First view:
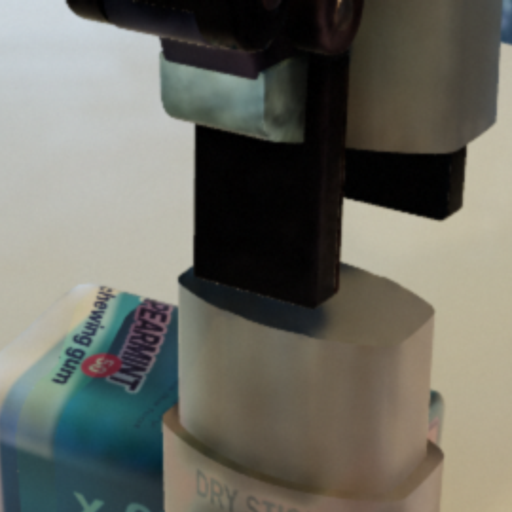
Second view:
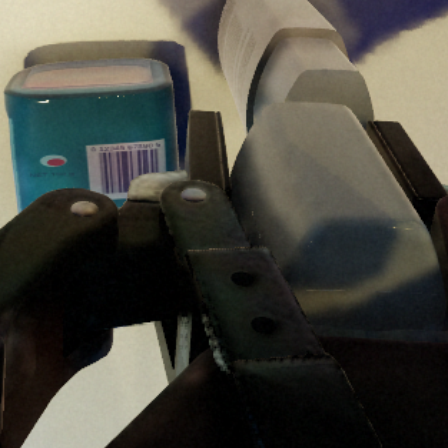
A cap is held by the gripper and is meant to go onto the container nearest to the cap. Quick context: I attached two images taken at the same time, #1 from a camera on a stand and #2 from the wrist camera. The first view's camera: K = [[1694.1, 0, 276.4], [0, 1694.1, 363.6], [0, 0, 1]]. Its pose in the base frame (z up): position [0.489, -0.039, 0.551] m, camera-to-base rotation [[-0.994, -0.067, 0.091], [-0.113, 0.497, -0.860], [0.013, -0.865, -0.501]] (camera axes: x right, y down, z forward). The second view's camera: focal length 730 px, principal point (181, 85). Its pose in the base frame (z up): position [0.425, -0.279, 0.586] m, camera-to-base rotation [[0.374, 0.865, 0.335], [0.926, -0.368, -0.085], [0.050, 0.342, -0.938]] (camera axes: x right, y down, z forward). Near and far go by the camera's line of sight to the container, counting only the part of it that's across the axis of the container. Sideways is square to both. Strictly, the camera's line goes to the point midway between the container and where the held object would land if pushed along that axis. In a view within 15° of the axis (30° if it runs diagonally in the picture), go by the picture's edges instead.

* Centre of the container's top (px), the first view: (304, 292)
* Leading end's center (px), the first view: (342, 109)
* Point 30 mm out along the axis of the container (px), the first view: (308, 108)
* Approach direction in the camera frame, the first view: [-0.01, 0.87, 0.50]
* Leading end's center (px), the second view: (295, 203)
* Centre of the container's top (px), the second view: (322, 148)
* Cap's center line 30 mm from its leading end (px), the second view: (329, 296)
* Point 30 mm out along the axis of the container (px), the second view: (357, 211)
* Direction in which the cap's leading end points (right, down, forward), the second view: [-0.04, -0.36, 0.93]
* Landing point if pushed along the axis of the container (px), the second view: (274, 150)
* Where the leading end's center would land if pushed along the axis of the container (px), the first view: (337, 263)

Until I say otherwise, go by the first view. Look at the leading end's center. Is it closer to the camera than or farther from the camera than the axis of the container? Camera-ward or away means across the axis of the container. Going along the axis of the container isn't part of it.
Farther

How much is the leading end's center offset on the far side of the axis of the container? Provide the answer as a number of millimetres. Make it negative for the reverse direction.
10.5

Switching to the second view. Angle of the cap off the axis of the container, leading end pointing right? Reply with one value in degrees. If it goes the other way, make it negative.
1

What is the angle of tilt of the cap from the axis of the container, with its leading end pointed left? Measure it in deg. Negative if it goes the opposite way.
-1
